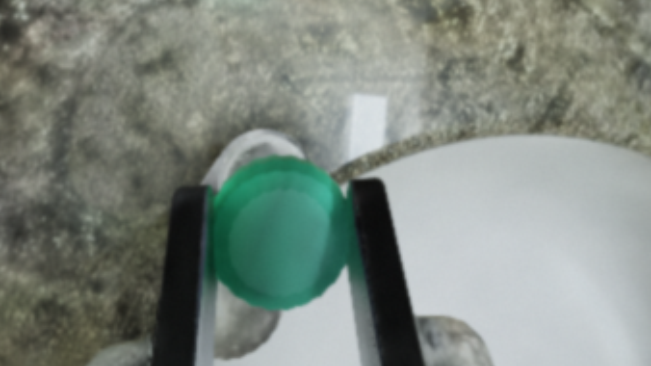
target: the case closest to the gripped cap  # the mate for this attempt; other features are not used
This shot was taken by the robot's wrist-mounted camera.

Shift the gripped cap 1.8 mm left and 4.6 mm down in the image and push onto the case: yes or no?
No. That move goes the wrong way. Tilt the gripped cap's rear end 6.6° up in the image, pivoting on its leading end. Shift the gripped cap 1.8 mm left and 4.6 mm up in the image. Then guide it straight on.
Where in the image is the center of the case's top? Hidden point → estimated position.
(265, 183)
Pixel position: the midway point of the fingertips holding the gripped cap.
(279, 202)
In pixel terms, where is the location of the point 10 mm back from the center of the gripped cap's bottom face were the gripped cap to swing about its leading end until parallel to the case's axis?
(283, 236)
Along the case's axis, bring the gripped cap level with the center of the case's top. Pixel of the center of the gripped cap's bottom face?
(271, 199)
